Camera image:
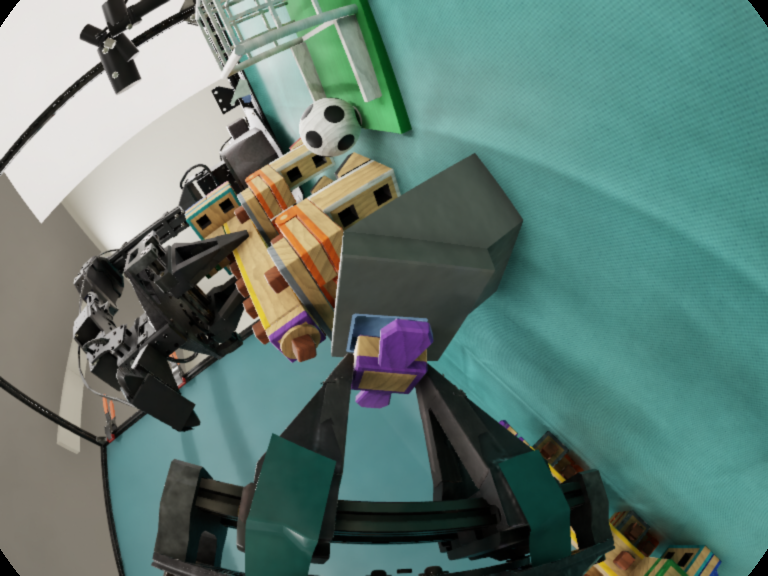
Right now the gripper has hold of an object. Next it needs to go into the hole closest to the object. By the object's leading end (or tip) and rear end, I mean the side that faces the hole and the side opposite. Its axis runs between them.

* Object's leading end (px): (386, 352)
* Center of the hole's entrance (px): (384, 336)
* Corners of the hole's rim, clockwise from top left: (356, 315), (424, 320), (408, 353), (349, 350)
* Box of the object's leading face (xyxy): [351, 333, 426, 367]
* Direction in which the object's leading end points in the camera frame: [0.02, -0.79, 0.61]
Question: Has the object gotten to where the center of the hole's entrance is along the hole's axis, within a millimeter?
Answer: No
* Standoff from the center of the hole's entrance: 13.1 mm
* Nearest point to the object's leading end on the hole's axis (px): (385, 358)
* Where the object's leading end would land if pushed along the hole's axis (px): (385, 330)
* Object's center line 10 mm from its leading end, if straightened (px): (387, 370)
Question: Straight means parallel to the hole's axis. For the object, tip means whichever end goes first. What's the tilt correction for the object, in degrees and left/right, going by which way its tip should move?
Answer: 4° left
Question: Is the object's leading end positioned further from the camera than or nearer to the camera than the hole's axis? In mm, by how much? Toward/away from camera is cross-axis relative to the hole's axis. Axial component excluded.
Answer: 6.4 mm nearer
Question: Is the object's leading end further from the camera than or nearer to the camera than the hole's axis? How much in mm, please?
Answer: 6.4 mm nearer
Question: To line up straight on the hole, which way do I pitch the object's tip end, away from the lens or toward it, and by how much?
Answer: Away from the lens, 3°
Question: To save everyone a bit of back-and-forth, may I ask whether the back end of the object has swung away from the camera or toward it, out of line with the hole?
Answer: Away
